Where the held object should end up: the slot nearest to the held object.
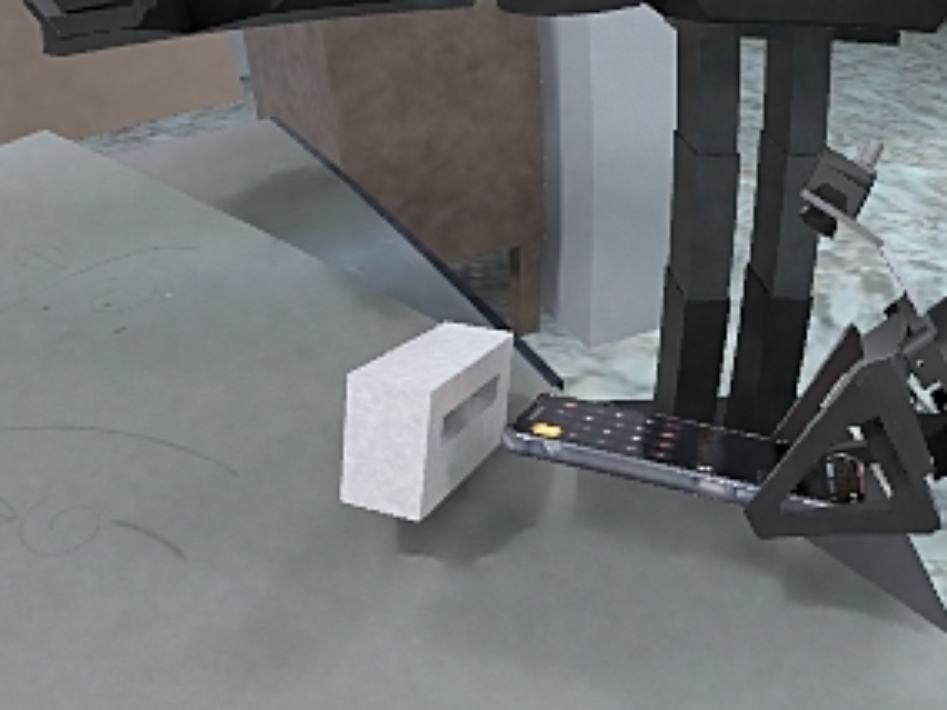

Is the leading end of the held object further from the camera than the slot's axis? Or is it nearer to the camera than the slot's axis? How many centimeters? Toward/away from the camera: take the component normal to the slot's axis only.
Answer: Can't tell exactly from this view: probably between 0.20 cm further and 2.60 cm further. A closer look or another angle would help.
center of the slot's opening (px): (472, 407)
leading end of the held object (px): (520, 417)
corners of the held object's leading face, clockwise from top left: (500, 426), (540, 391), (537, 410), (497, 447)
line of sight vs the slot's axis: 73 degrees
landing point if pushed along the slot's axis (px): (475, 408)
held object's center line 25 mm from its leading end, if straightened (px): (571, 428)
